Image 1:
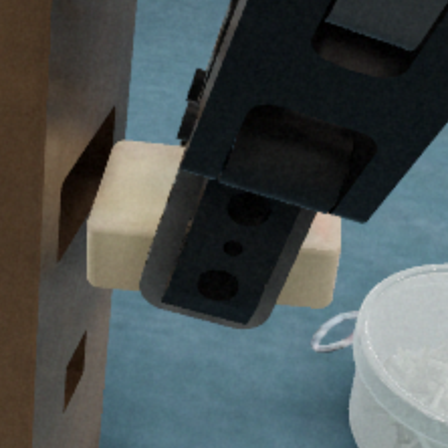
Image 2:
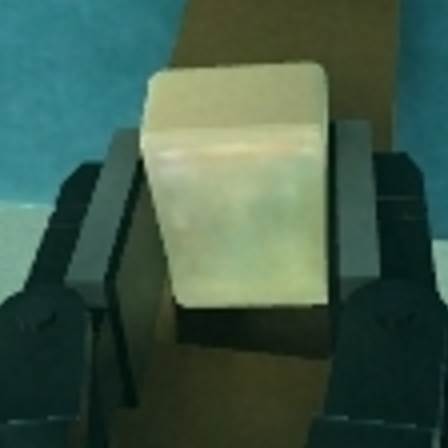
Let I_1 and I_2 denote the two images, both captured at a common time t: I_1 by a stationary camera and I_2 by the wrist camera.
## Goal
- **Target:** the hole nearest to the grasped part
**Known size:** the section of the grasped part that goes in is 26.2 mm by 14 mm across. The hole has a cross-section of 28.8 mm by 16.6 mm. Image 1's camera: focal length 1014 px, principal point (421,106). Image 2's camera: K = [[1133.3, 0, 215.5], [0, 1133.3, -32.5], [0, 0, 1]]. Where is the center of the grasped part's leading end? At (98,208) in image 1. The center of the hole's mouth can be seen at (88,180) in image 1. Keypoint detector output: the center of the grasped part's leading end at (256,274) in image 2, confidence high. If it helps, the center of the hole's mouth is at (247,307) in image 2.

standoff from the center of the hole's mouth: 2.4 mm
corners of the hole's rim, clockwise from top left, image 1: (116,102), (110,177), (56,265), (61,183)

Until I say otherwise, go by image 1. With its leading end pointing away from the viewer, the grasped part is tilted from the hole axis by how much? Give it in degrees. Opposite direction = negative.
-2

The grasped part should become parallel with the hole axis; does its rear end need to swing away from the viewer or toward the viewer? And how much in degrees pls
toward, 2 degrees
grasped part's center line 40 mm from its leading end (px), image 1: (321,230)
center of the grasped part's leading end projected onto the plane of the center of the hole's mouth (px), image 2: (256,283)

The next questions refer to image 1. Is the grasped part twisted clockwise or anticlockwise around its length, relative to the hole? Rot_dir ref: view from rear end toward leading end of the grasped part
anticlockwise
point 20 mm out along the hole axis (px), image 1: (199,202)

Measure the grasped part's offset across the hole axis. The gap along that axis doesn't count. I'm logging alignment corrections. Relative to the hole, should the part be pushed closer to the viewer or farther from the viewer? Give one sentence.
It should be pushed closer to the viewer.
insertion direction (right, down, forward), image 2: [0.02, 0.79, 0.61]
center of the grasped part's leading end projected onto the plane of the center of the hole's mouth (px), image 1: (84,205)

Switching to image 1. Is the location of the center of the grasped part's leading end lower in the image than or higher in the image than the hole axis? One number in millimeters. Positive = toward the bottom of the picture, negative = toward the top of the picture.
4.5

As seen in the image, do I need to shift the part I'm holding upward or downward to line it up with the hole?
upward

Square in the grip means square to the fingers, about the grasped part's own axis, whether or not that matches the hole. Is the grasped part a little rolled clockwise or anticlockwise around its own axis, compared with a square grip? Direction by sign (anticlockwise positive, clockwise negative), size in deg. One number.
0

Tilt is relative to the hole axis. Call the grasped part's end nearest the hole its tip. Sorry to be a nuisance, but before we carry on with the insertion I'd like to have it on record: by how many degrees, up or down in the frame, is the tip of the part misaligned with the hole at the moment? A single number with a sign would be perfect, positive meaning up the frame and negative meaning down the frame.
-5°

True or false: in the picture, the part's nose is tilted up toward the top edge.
False

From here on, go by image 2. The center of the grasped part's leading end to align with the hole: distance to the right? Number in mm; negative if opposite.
-1.6

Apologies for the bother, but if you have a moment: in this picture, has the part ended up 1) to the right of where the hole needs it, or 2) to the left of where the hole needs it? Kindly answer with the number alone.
1
